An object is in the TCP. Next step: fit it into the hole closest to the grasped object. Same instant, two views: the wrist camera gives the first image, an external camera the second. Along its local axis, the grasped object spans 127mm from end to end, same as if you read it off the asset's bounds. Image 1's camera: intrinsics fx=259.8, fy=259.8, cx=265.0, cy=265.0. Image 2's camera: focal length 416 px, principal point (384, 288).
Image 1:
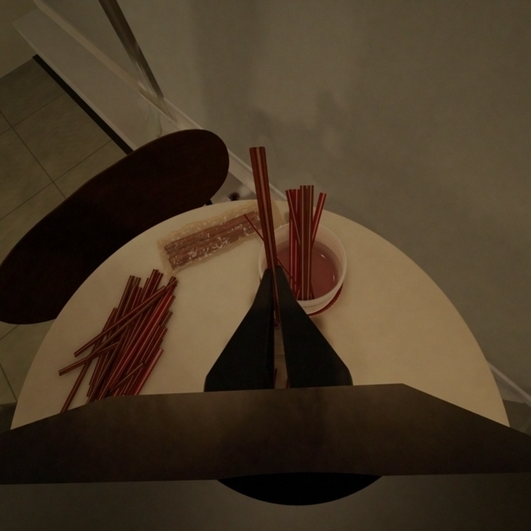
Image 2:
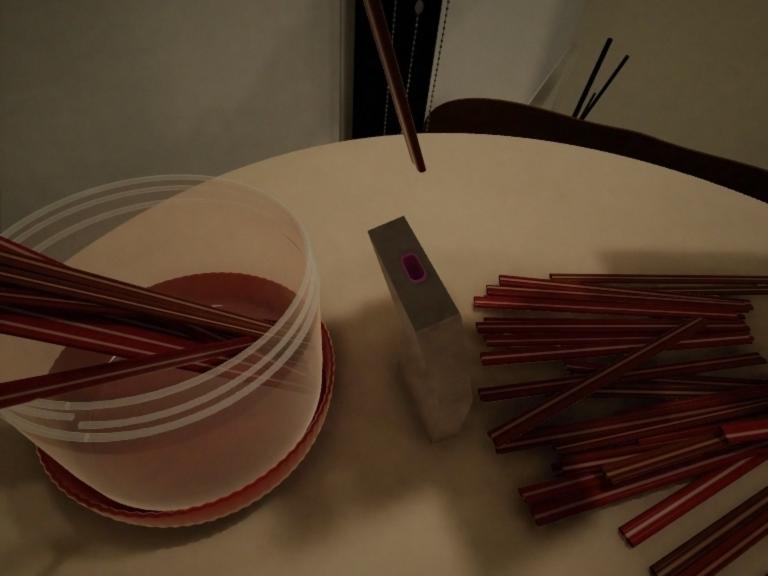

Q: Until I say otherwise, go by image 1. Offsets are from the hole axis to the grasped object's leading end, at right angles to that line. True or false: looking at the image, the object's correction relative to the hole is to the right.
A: False

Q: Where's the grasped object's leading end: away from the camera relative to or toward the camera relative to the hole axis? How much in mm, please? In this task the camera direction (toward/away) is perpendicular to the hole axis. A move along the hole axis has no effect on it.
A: toward, 9.4 mm

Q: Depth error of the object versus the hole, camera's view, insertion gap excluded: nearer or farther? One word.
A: nearer

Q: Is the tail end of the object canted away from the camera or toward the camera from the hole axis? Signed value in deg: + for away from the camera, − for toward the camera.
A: +4
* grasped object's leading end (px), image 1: (280, 321)
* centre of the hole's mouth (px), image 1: (273, 325)
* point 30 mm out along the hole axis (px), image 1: (269, 306)
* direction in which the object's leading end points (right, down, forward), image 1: [0.11, 0.68, 0.72]
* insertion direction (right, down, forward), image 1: [0.13, 0.63, 0.77]
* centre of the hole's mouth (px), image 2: (413, 267)
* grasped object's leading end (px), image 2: (418, 164)
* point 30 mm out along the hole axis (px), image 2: (386, 166)
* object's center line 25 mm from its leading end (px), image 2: (383, 43)
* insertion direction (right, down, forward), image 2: [0.22, 0.57, 0.79]
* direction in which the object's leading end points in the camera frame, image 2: [0.29, 0.55, 0.78]
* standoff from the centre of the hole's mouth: 21.9 mm
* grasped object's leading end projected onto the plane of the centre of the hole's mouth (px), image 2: (431, 234)
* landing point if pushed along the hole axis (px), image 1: (282, 334)
